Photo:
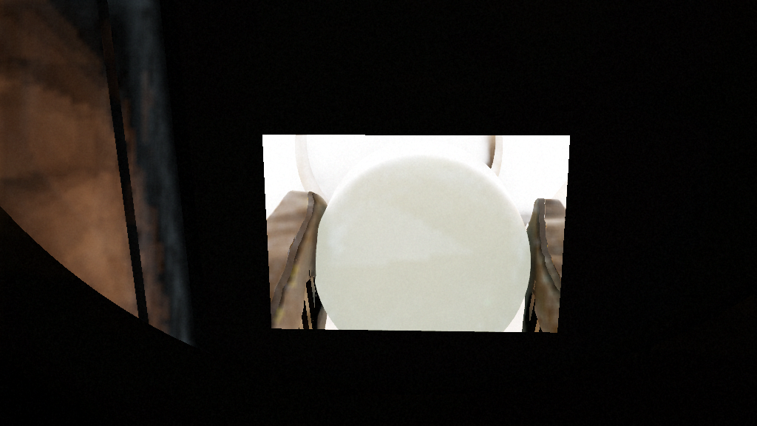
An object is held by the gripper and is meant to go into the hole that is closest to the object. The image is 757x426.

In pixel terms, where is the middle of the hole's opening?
[398, 148]
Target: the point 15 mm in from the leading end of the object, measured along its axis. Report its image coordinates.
[420, 256]
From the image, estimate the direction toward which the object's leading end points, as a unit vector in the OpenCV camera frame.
[0.04, -0.17, 0.98]
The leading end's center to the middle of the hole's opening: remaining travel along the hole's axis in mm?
Can't tell exactly from nearly end-on: probably 0 to 7 mm. A look from the side would help.
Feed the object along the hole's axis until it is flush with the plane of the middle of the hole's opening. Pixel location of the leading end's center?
[420, 232]
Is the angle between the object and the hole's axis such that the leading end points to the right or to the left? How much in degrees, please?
0.6° left
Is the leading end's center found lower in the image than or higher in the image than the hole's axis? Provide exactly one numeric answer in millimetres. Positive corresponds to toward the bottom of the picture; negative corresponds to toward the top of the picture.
15.1
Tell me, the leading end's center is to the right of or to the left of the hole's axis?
Right
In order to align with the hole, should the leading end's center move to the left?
Yes
